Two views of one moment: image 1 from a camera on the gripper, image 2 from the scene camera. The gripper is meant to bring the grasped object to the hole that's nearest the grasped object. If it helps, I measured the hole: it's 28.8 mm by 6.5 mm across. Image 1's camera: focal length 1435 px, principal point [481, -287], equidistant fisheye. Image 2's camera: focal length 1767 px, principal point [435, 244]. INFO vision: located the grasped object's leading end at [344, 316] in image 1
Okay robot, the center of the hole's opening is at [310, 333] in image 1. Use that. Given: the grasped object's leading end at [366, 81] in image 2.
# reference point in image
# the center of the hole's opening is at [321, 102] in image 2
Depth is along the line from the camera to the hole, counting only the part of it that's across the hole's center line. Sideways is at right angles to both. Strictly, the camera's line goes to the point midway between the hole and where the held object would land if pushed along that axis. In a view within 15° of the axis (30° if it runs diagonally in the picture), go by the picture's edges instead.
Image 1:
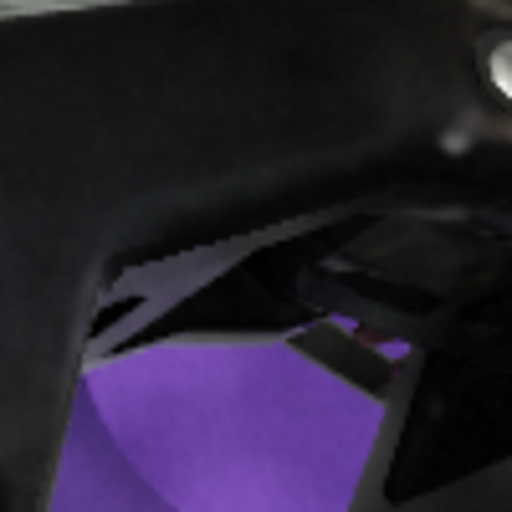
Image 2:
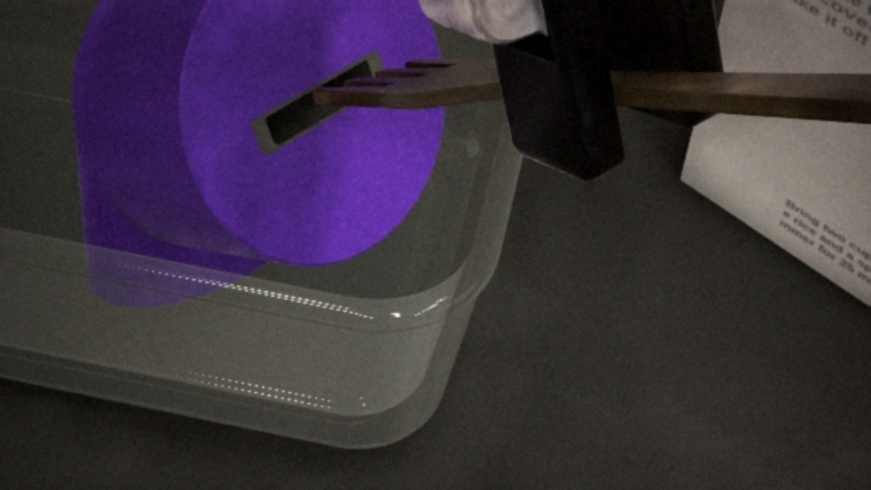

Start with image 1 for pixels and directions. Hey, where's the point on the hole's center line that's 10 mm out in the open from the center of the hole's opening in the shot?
[339, 308]

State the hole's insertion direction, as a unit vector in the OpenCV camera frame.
[-0.49, 0.66, 0.58]

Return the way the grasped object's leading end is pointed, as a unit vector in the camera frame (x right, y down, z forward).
[-0.59, 0.50, 0.64]

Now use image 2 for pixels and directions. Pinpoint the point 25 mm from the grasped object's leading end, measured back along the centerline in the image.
[427, 83]

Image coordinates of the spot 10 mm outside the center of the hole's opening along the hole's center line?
[351, 104]

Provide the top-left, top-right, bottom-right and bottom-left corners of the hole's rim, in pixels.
[264, 118], [366, 59], [376, 87], [275, 147]

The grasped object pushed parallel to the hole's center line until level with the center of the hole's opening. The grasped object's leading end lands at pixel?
[315, 79]

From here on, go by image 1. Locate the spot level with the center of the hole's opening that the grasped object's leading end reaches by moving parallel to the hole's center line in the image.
[293, 357]

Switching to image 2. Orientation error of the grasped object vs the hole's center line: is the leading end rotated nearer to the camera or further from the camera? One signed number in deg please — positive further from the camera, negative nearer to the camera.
11

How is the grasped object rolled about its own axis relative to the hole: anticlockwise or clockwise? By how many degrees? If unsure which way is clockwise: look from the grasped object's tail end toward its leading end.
10° clockwise

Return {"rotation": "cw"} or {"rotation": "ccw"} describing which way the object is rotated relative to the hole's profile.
{"rotation": "cw"}

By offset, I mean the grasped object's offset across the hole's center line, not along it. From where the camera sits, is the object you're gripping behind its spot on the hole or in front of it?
In front

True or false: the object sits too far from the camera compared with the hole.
False

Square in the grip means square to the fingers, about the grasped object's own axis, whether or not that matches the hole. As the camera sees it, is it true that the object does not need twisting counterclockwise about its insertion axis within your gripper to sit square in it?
No

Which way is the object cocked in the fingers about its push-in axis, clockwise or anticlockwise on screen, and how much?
clockwise, 8°
